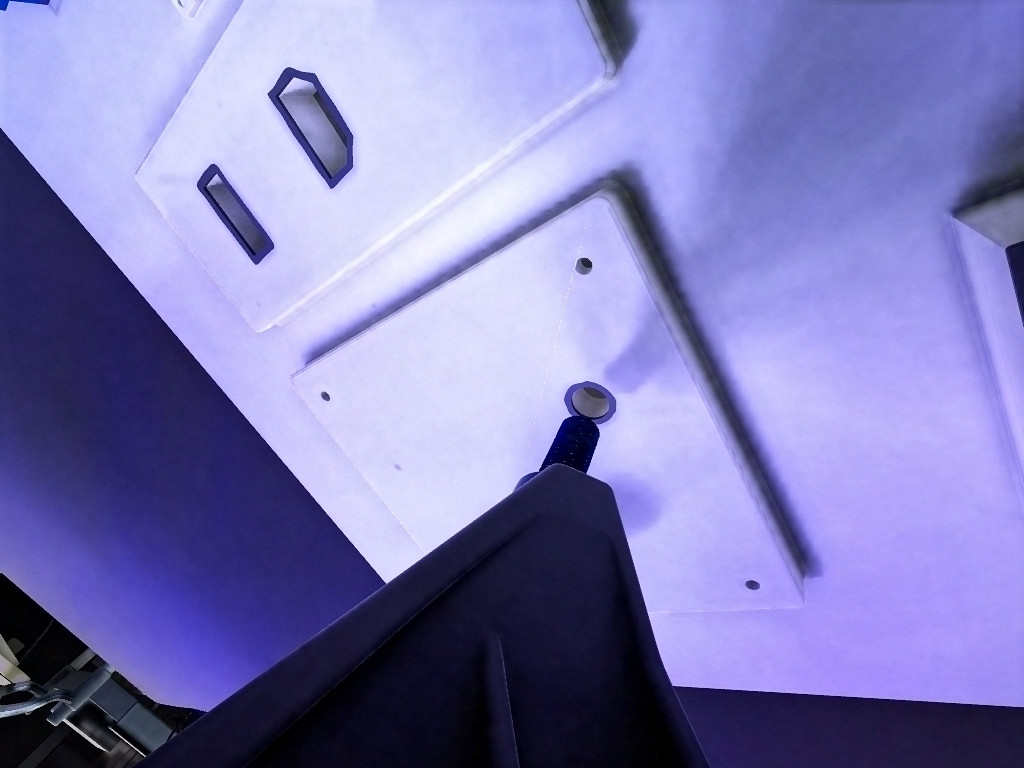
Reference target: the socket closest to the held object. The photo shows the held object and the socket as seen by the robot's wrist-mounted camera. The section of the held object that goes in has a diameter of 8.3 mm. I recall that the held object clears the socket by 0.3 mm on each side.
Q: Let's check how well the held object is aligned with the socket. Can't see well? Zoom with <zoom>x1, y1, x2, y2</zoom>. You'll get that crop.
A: <zoom>520, 350, 660, 490</zoom>
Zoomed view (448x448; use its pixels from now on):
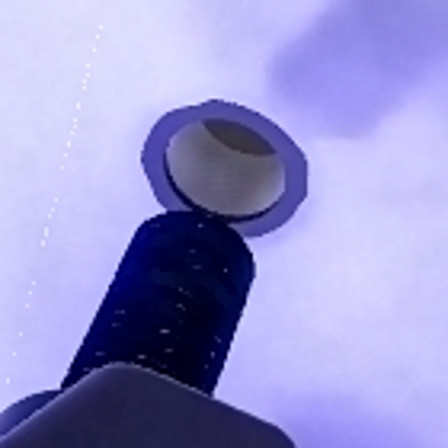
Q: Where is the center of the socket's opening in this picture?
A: (223, 172)
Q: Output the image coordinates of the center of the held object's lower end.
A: (193, 257)
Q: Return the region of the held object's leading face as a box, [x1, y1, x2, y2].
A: [131, 205, 256, 308]
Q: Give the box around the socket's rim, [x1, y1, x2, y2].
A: [163, 119, 284, 223]
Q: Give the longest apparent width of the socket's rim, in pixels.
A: 124 px
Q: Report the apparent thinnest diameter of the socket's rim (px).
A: 99 px
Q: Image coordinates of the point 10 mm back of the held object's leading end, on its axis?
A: (150, 357)
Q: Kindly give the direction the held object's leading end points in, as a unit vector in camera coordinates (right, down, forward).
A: [0.37, -0.52, 0.77]
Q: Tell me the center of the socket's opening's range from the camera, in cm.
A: 11.0 cm
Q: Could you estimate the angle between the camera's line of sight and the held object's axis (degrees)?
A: 40°
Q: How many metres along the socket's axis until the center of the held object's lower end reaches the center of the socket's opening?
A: 0.0123 m
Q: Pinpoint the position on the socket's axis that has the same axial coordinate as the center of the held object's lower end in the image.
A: (178, 273)
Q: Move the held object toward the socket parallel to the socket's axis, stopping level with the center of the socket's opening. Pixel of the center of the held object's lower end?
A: (236, 157)
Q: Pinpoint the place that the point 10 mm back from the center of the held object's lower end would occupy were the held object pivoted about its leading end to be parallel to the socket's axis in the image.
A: (150, 355)
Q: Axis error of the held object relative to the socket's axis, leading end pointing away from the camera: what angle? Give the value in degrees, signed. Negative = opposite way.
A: -1
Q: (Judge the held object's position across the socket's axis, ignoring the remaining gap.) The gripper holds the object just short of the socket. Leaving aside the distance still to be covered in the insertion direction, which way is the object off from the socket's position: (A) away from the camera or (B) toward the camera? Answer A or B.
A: B
